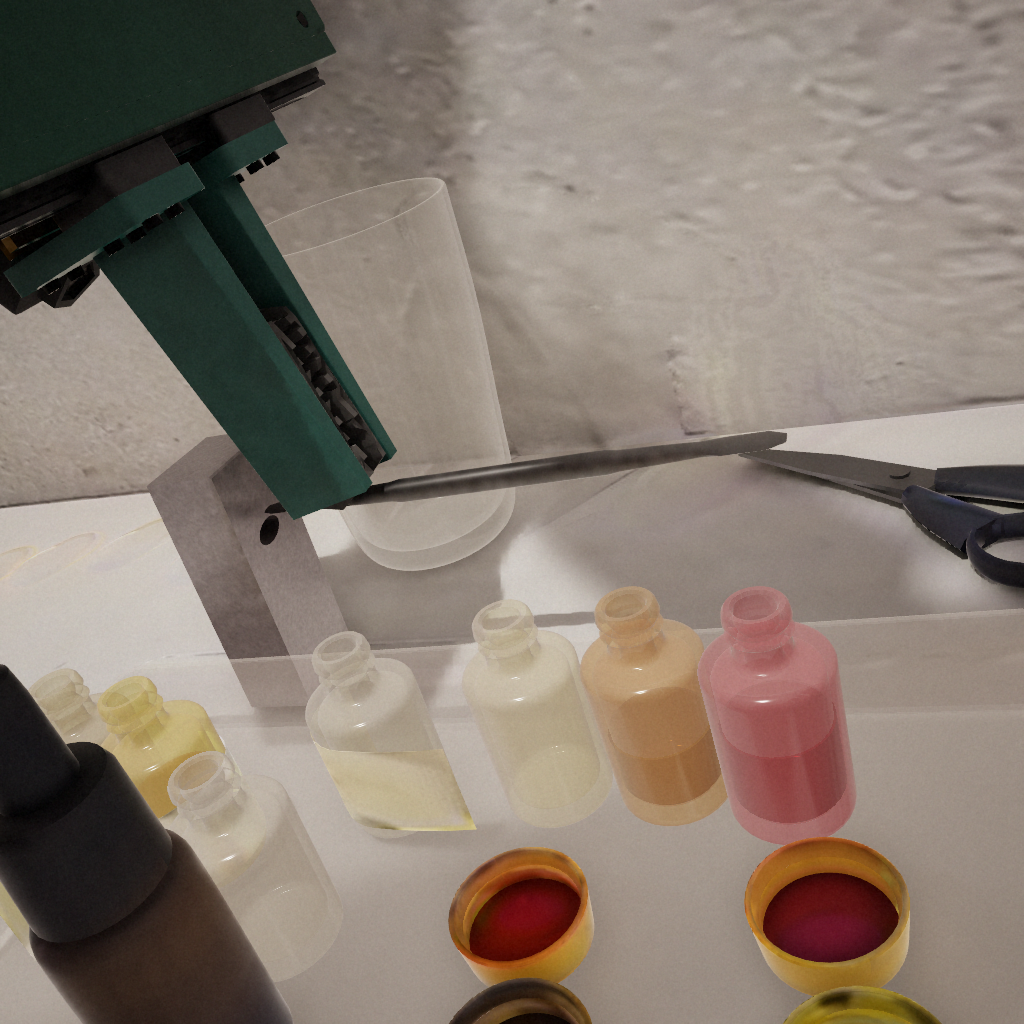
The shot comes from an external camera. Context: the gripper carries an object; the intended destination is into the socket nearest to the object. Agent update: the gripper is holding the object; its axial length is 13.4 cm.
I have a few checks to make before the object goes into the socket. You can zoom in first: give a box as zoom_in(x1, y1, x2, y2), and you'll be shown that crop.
zoom_in(170, 470, 280, 580)
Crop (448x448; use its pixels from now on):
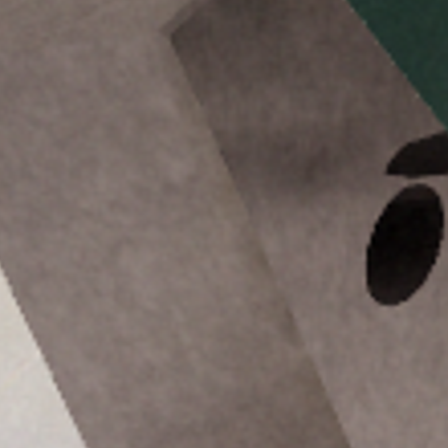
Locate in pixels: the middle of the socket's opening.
(405, 244)
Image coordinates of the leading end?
(398, 158)
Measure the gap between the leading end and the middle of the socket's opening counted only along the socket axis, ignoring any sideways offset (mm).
2.4 mm
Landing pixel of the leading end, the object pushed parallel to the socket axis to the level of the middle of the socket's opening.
(368, 161)
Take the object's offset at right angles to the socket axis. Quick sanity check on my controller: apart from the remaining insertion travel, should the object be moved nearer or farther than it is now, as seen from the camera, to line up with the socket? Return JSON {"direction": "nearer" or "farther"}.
{"direction": "farther"}
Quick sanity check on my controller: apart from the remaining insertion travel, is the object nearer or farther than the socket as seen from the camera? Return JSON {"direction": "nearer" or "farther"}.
{"direction": "nearer"}
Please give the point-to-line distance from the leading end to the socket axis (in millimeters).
6.3 mm
